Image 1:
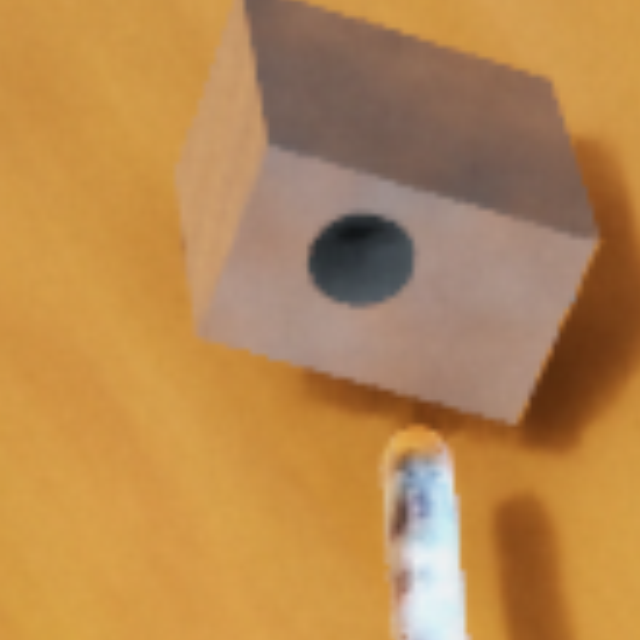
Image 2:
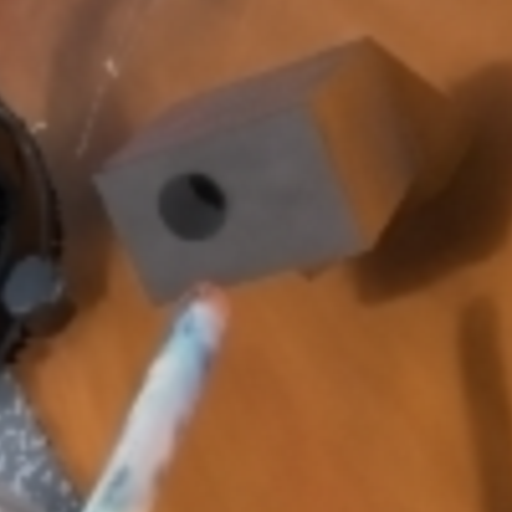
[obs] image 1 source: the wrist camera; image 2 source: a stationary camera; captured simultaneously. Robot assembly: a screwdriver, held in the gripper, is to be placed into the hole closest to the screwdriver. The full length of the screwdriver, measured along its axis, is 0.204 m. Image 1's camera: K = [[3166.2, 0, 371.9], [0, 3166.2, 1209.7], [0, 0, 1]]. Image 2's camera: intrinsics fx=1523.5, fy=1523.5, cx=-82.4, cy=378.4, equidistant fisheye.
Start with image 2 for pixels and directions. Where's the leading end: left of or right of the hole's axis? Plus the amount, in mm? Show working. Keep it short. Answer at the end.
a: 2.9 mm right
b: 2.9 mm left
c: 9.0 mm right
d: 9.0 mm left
Leading end at (207, 299), hole at (192, 207)
Gap along the axis ≈ 18.6 mm
Pushed straight in, it lands at (251, 244)
Its miss has a component of 63.3 px right
Scale that way ≈ 7.05 px/mm
Offset = 63.3 / 7.05 = 9.0 mm
Answer: c

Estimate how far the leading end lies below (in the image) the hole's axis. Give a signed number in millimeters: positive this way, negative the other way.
3.5

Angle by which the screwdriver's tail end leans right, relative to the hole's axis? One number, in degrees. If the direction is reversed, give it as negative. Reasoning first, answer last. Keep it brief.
Leading end at (207, 299)
30 mm back along its center line: (159, 452)
If it were straight, that would be at (118, 410)
The difference has a component of 43.3 px right
At about 8.66 px/mm, that's 43.3 / 8.66 = 5.0 mm
Its tail end leans asin(5.0 / 30) = 10° that way, so its leading end points left
Answer: 10

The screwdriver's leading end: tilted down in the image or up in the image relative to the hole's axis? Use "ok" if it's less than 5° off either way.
up
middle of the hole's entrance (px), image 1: (361, 260)
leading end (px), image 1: (414, 445)
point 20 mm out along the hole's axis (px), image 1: (383, 369)
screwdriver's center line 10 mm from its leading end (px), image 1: (425, 523)
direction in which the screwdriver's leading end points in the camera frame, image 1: [-0.10, -0.85, 0.52]
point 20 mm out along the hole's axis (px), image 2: (139, 263)
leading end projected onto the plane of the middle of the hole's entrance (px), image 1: (392, 342)

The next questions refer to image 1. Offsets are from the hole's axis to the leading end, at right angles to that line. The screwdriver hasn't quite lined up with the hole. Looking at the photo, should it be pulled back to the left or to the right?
It should be pulled back to the left.

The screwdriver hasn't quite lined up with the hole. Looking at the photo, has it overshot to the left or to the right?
It has overshot to the right.
